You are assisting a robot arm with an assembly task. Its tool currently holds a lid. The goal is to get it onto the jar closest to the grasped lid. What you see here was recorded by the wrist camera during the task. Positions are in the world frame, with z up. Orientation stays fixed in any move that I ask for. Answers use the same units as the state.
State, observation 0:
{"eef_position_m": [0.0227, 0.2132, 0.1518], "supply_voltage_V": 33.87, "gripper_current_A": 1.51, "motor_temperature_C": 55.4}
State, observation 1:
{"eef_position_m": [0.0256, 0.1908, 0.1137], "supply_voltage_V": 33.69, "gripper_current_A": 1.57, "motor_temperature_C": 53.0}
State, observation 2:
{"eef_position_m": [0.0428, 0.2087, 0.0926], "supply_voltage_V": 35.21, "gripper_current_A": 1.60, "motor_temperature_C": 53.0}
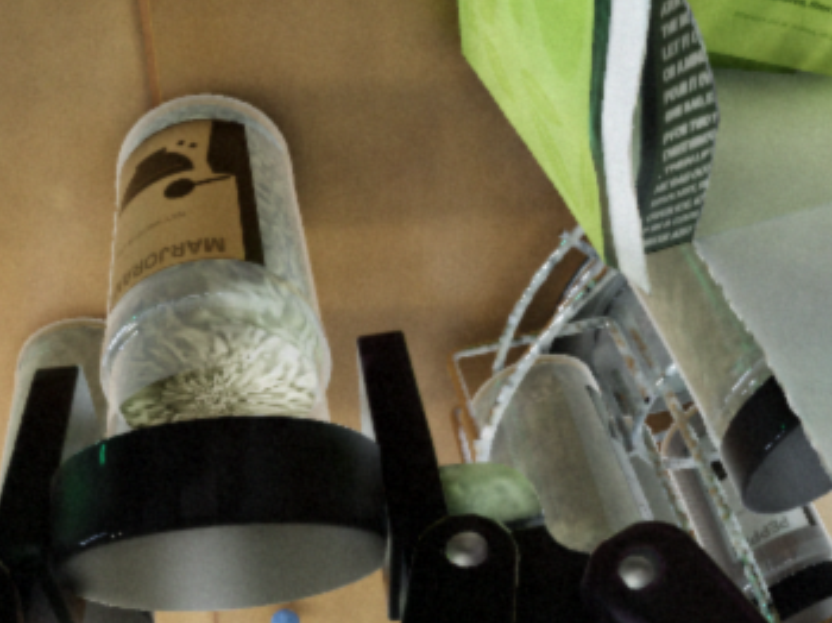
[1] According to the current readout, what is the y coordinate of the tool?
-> 0.2087
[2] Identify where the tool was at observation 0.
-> [0.0227, 0.2132, 0.1518]
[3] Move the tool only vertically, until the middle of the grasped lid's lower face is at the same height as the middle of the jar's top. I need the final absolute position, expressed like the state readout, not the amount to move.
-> [0.0428, 0.2087, 0.0549]
